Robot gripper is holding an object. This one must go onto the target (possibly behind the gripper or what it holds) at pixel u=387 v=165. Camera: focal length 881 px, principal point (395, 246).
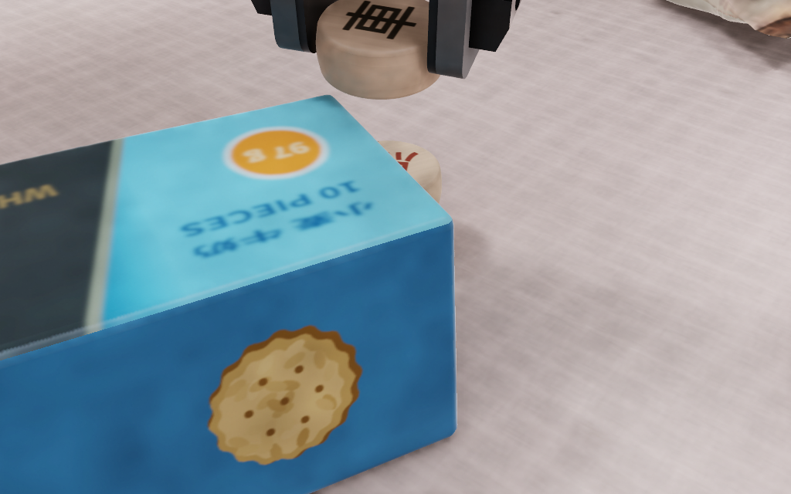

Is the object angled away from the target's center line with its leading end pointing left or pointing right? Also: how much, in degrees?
right, 0.8°

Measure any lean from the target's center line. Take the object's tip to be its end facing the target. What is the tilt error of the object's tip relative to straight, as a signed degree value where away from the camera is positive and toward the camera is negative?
+6.5°

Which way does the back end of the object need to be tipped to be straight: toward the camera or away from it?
The back end needs to be tipped away from the camera.

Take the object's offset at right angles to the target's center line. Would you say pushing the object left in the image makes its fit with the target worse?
Yes

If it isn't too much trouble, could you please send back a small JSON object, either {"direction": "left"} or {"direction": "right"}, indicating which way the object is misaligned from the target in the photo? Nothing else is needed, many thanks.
{"direction": "left"}

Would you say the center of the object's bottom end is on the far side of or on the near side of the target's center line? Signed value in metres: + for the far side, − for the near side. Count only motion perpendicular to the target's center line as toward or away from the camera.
-0.0128

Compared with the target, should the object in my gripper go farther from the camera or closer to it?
It should go farther from the camera.
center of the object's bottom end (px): (382, 67)
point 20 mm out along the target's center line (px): (388, 85)
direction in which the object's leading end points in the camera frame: [0.00, 0.73, 0.68]
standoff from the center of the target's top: 0.0301 m
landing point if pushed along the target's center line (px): (382, 195)
